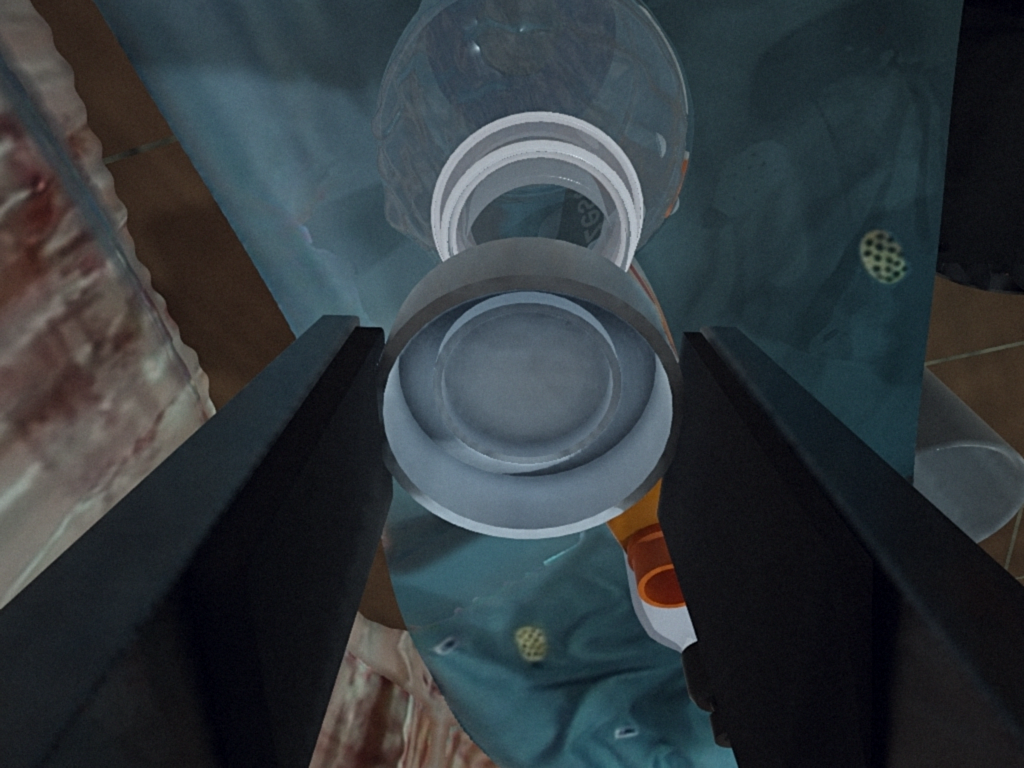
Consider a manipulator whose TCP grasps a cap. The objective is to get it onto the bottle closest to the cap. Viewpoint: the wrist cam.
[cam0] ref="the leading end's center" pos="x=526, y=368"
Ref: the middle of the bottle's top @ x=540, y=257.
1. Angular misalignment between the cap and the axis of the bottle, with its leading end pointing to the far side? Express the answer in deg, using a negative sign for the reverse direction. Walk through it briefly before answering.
If it were straight, the cap would be seen about 35° from end-on
It's seen about 30° from end-on
Its back end leans 35 - 30 = 5° to the near side, so its leading end points to the far side
=> 5
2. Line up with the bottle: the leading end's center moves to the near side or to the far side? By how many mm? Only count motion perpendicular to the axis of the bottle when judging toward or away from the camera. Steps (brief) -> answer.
Leading end at x=526, y=368, bottle at x=540, y=257
Gap along the axis ≈ 36.2 mm
Pushed straight on, it lands at x=521, y=243
Its miss has a component of 15.4 px to the near side
Scale that way ≈ 5.44 px/mm
Offset = 15.4 / 5.44 = 2.8 mm
=> 2.8 mm to the far side
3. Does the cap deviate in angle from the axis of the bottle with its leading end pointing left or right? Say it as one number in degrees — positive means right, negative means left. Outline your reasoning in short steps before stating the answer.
Leading end at x=526, y=368
10 mm back along its center line: x=527, y=412
If it were straight, that would be at x=528, y=419
The difference has a component of 1.0 px left
At about 8.97 px/mm, that's 1.0 / 8.97 = 0.1 mm
Its back end leans asin(0.1 / 10) = 1° that way, so its leading end points right
=> 1
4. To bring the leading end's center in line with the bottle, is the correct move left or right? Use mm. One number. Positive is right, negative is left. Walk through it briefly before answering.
Leading end at x=526, y=368, bottle at x=540, y=257
Gap along the axis ≈ 36.2 mm
Pushed straight on, it lands at x=521, y=243
Its miss has a component of 17.2 px left
Scale that way ≈ 5.9 px/mm
Offset = 17.2 / 5.9 = 2.9 mm
=> 2.9
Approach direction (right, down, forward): [0.00, -0.60, 0.80]
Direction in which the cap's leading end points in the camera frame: [0.01, -0.51, 0.86]
